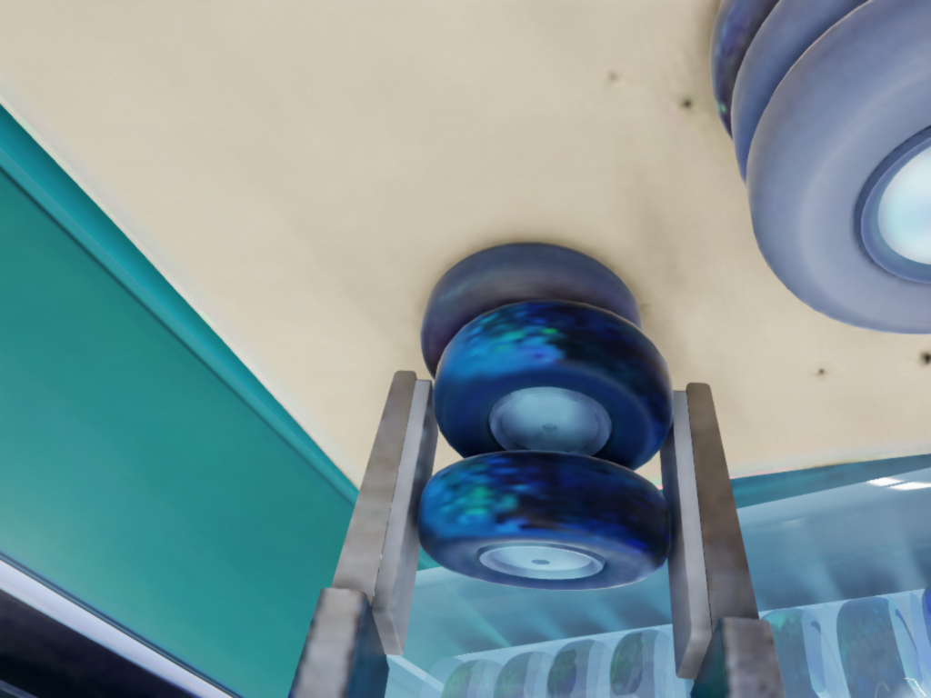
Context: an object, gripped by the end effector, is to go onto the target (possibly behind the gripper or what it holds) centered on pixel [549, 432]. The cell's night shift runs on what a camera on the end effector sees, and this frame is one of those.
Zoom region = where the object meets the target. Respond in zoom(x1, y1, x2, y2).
zoom(340, 210, 750, 620)
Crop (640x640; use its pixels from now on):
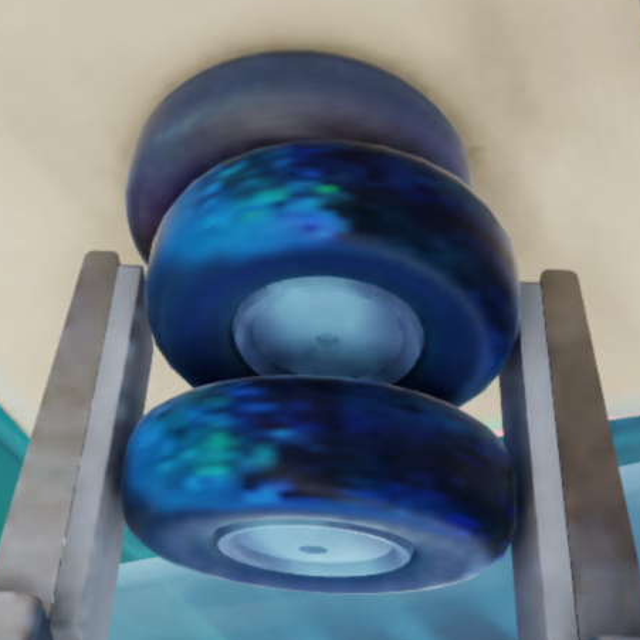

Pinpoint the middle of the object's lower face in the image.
(318, 434)

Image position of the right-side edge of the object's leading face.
(497, 445)

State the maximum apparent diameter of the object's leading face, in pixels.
354 px

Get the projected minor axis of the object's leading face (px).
120 px

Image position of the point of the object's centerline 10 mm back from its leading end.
(314, 518)

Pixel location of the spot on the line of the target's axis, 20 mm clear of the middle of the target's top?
(316, 499)

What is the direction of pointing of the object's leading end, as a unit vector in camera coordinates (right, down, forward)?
[0.09, -0.87, 0.48]

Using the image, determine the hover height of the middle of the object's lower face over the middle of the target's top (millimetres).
6.9 mm

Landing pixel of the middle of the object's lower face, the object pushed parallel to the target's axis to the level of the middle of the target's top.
(322, 385)

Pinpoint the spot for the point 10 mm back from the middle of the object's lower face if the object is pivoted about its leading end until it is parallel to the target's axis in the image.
(313, 510)

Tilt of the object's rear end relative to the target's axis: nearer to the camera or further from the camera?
further

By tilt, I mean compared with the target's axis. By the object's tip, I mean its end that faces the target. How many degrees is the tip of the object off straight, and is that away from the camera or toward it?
14°, toward the camera

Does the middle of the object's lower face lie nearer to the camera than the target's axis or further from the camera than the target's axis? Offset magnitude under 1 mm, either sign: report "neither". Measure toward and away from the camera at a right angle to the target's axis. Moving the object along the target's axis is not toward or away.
further

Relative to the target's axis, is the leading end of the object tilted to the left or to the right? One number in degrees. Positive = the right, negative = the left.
-1
